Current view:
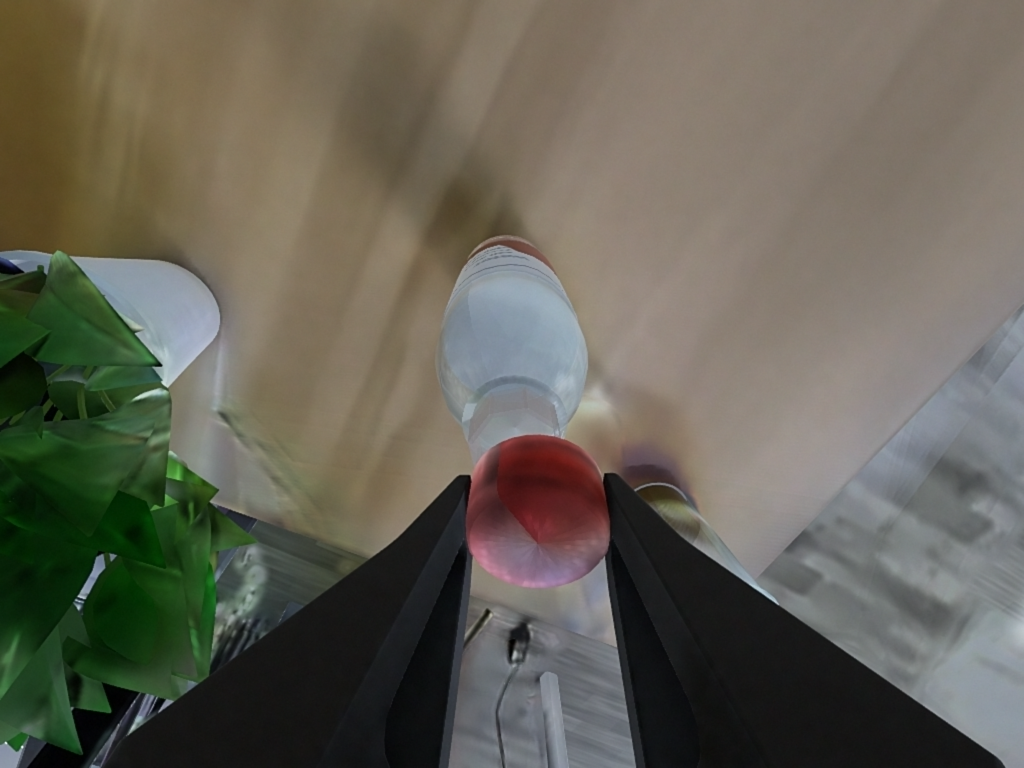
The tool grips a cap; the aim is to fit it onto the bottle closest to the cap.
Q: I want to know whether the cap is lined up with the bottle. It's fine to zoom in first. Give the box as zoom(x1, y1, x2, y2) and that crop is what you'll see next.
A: zoom(410, 330, 660, 580)
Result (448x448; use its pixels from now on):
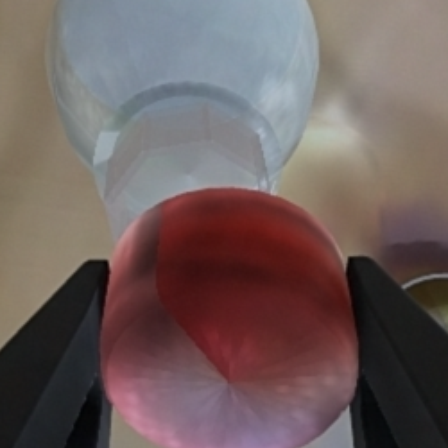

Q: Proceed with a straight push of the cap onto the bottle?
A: Not yet. Swing the cap's back end 4° right and 6° towards the camera, pivoting on its leading end. Move the cap 4.5 mm left. Then guide it straight on.

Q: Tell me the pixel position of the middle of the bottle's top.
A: (190, 216)

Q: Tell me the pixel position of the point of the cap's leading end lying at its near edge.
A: (219, 186)

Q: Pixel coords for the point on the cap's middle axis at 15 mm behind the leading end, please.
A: (229, 369)

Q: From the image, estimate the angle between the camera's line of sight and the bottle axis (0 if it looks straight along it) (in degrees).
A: 32°

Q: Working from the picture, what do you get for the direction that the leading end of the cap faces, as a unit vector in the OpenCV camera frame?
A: [0.03, -0.51, 0.86]

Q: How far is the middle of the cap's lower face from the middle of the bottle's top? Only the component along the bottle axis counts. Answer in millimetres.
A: 16.8 mm

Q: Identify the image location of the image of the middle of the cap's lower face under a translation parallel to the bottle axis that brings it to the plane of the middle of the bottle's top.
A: (219, 216)
